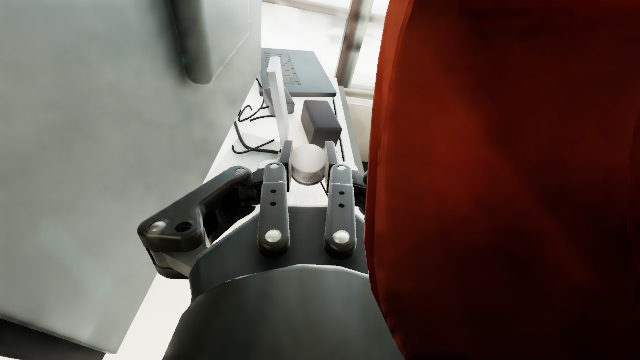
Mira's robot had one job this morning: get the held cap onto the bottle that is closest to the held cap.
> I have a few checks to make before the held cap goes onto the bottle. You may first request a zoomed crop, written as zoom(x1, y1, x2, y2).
zoom(260, 130, 360, 230)
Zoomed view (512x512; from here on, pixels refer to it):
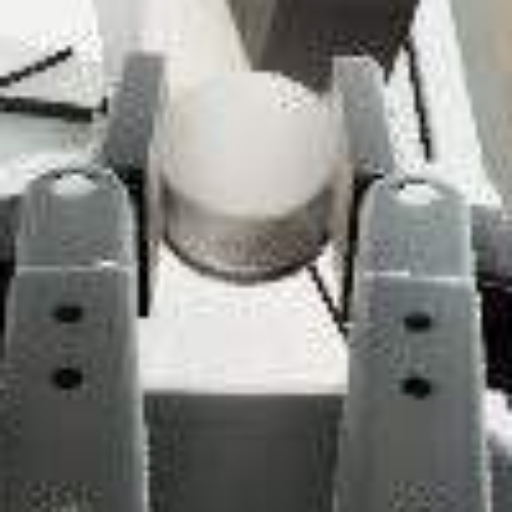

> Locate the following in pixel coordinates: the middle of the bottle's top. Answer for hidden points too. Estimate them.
[216, 359]

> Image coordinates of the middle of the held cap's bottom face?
[245, 207]

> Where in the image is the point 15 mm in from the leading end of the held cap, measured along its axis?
[248, 145]

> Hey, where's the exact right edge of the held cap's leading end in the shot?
[338, 220]

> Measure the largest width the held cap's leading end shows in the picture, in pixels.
188 px

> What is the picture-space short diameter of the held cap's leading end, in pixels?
155 px

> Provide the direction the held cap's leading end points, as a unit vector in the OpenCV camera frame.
[-0.06, 0.52, 0.85]

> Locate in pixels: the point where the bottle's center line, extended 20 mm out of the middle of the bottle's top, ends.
[232, 278]

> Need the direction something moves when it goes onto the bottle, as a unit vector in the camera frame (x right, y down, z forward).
[-0.17, 0.68, 0.71]

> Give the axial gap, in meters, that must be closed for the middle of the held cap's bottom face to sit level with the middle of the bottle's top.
0.0354 m

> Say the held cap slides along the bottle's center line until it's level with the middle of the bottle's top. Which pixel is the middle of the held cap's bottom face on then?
[216, 358]

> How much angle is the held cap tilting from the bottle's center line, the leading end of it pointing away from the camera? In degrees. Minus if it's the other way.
13

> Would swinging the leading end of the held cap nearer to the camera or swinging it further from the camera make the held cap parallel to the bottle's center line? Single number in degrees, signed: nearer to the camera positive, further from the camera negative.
13
